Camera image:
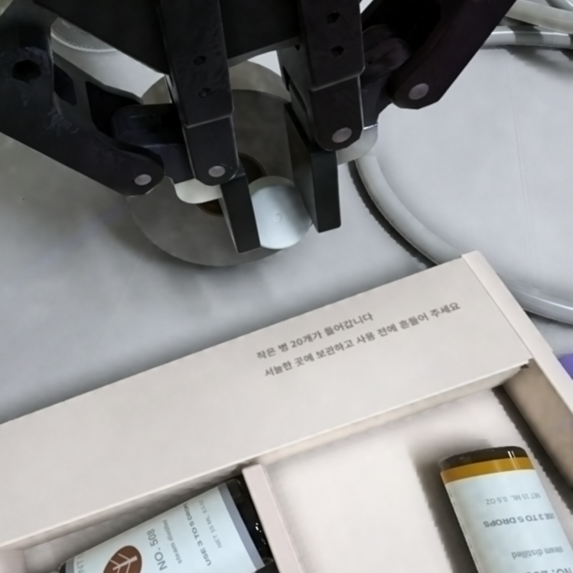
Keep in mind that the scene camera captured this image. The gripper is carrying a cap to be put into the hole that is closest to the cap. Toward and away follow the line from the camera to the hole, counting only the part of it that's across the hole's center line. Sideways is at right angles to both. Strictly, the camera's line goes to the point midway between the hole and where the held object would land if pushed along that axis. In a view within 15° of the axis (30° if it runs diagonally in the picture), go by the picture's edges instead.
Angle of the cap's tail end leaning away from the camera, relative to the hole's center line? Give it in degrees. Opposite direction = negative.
-14
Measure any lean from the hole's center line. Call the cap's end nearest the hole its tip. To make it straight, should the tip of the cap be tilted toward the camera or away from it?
The tip should be tilted 14° toward the camera.
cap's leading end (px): x=271, y=207
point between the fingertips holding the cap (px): x=277, y=215
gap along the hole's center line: 14.5 mm
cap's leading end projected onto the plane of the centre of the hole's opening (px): x=261, y=184
